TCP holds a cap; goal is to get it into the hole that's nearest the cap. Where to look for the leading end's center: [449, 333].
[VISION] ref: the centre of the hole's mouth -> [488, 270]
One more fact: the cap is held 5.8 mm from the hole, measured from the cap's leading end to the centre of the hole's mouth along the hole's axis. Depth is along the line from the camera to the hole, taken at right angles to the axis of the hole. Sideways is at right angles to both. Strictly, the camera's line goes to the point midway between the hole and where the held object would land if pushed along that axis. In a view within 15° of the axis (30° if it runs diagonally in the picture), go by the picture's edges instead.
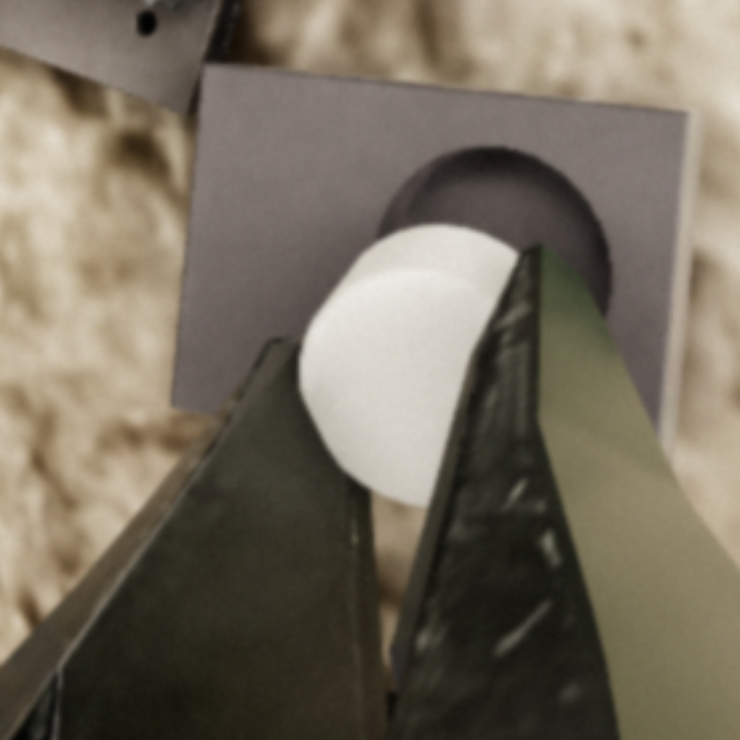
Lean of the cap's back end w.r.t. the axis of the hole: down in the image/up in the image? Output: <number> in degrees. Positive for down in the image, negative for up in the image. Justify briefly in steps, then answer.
Leading end at [449, 333]
10 mm back along its center line: [430, 372]
If it were straight, that would be at [421, 351]
The difference has a component of 23.2 px down in the image
At about 8.7 px/mm, that's 23.2 / 8.7 = 2.7 mm
Its back end leans asin(2.7 / 10) = 16° that way, so its leading end points up in the image
So: 16

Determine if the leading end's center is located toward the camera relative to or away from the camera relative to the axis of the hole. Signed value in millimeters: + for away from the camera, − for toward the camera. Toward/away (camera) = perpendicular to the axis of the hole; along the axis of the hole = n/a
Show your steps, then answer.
Leading end at [449, 333], hole at [488, 270]
Gap along the axis ≈ 5.8 mm
Pushed straight in, it lands at [463, 324]
Its miss has a component of 48.0 px away from the camera
Scale that way ≈ 7.11 px/mm
Offset = 48.0 / 7.11 = 6.8 mm
So: 6.8
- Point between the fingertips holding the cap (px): [390, 294]
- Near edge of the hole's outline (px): [592, 208]
